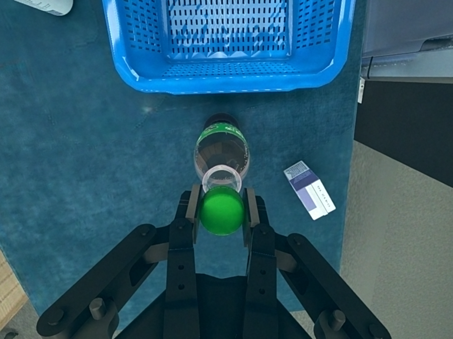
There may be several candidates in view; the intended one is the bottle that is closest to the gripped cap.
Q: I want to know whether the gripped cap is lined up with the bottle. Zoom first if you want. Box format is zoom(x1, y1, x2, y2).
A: zoom(160, 130, 260, 230)
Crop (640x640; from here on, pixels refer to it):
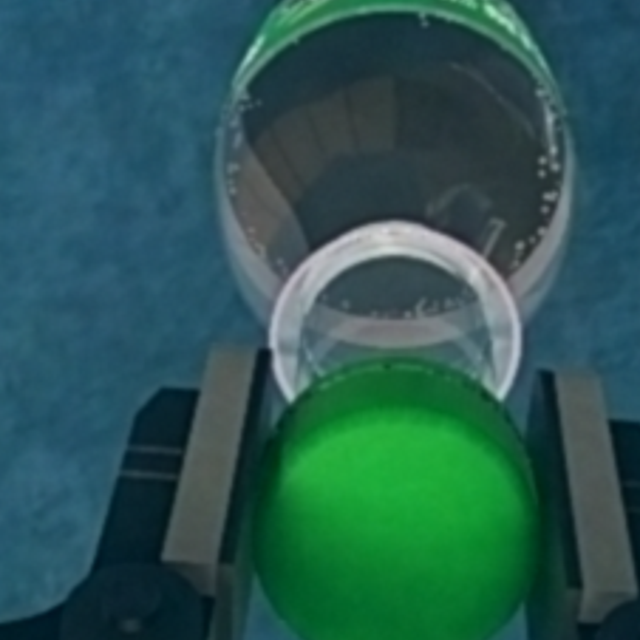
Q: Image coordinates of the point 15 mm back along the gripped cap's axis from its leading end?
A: x=396, y=541
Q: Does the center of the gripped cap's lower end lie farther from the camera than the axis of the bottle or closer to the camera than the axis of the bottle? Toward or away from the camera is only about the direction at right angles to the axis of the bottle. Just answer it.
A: farther
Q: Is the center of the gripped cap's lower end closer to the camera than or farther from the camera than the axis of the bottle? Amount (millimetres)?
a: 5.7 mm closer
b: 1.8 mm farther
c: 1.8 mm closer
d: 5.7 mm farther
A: b
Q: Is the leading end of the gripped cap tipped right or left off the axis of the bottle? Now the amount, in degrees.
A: 0°
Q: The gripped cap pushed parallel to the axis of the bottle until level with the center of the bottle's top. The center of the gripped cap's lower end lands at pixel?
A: x=395, y=416
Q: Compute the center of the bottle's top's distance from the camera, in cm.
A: 18.4 cm
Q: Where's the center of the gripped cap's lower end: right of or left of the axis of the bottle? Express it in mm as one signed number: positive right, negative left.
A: 0.0
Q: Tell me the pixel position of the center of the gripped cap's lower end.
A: x=396, y=485
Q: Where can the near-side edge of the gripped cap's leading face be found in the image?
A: x=395, y=355
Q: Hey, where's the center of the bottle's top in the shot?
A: x=395, y=403
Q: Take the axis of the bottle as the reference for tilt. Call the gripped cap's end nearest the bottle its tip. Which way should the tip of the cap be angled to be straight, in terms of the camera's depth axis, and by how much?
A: Toward the camera, 9°
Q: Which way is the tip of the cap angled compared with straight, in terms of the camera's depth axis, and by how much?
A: Away from the camera, 9°
